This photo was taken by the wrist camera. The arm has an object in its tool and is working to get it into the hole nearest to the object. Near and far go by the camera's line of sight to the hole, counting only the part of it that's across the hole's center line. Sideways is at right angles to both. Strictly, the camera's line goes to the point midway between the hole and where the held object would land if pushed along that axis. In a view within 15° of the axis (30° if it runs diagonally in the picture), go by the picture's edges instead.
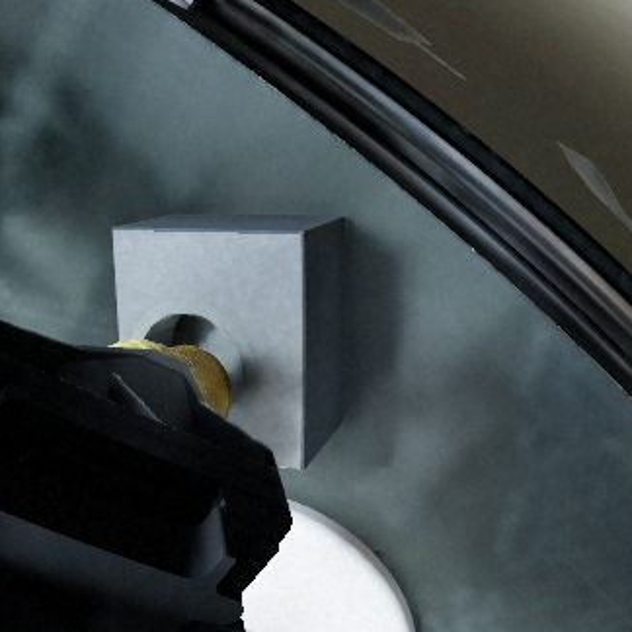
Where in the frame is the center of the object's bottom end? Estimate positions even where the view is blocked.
(200, 388)
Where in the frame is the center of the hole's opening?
(189, 370)
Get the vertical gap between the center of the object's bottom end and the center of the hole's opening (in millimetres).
2.6
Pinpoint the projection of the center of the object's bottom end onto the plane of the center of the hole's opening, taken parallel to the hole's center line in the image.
(204, 385)
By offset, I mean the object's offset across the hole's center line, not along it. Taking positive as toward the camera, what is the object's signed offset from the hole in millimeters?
+1.7 mm
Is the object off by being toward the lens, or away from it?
Toward the lens, 1.7 mm.
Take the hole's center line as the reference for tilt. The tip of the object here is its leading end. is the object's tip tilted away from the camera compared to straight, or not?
no
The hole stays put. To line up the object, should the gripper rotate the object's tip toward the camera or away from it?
Rotate the tip 6° away from the camera.
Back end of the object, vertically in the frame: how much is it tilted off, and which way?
11°, up
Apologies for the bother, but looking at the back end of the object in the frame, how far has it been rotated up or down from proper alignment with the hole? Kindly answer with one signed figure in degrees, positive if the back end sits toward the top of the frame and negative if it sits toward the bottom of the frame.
+11°
